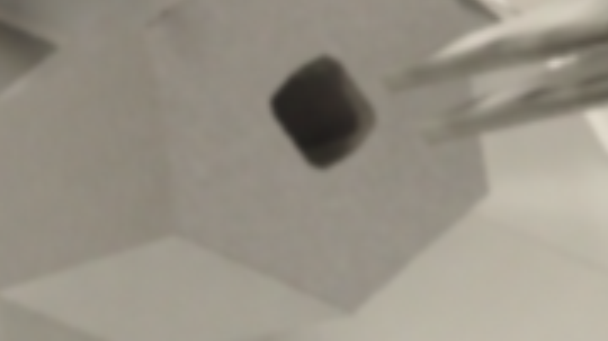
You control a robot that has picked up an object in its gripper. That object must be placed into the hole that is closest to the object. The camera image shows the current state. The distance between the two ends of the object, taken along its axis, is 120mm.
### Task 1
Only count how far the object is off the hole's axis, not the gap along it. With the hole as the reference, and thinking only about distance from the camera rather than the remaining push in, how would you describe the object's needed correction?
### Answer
Further from the camera
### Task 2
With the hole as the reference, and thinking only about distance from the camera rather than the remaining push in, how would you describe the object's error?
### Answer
Closer to the camera than the target
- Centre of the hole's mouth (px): [323, 112]
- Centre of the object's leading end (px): [406, 106]
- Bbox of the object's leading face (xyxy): [373, 65, 438, 147]
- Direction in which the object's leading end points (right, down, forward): [-0.44, 0.13, 0.89]
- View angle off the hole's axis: 27.4°
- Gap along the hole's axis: 32.0 mm
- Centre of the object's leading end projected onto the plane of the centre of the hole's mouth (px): [229, 169]
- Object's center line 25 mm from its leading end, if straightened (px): [586, 41]
